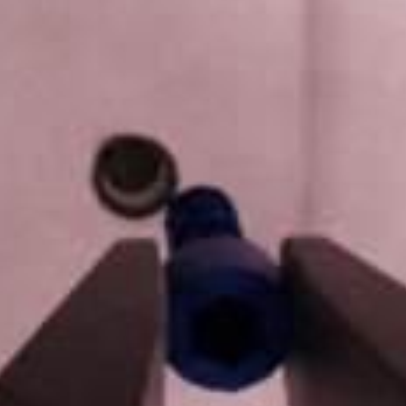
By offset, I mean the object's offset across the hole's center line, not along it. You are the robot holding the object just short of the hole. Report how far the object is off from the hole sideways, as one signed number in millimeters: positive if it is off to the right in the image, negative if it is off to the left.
+6.1 mm

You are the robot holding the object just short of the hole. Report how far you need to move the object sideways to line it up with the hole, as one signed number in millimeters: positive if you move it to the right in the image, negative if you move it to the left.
-6.1 mm

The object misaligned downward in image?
No

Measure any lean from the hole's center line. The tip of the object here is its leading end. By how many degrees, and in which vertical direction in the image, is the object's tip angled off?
8° up
